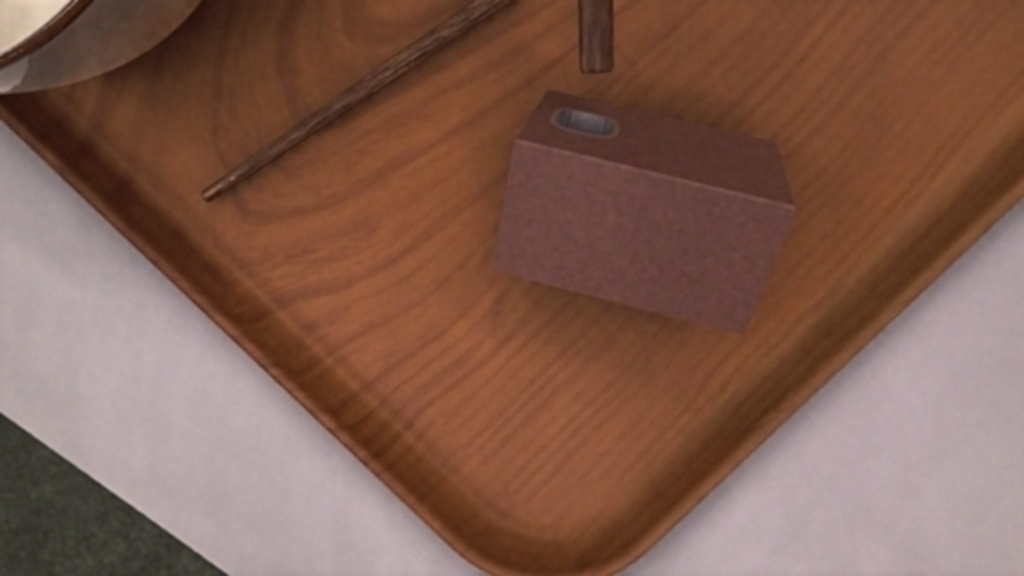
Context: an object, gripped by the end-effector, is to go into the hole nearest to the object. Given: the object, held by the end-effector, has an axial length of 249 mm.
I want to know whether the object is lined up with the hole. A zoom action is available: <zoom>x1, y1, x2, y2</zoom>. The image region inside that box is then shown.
<zoom>420, 0, 670, 250</zoom>
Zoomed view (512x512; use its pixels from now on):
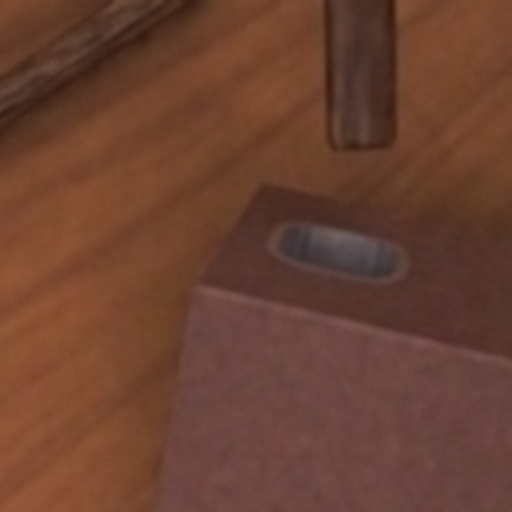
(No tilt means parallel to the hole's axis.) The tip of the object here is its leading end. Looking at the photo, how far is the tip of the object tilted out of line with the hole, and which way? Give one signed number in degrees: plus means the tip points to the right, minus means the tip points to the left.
14°
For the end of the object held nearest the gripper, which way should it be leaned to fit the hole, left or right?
right
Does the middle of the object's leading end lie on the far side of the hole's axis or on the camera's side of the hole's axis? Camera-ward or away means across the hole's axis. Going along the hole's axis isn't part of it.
camera's side
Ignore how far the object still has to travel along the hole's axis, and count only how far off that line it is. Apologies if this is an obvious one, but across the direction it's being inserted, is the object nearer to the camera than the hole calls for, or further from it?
nearer
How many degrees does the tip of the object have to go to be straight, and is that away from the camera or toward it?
16°, away from the camera
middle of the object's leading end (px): (362, 149)
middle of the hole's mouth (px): (339, 251)
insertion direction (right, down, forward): [-0.16, 0.82, 0.54]
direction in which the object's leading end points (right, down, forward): [0.05, 0.96, 0.27]
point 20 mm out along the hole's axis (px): (388, 34)
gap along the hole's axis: 11 mm
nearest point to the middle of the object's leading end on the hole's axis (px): (365, 136)
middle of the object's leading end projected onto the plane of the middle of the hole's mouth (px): (335, 267)
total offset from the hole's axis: 4 mm
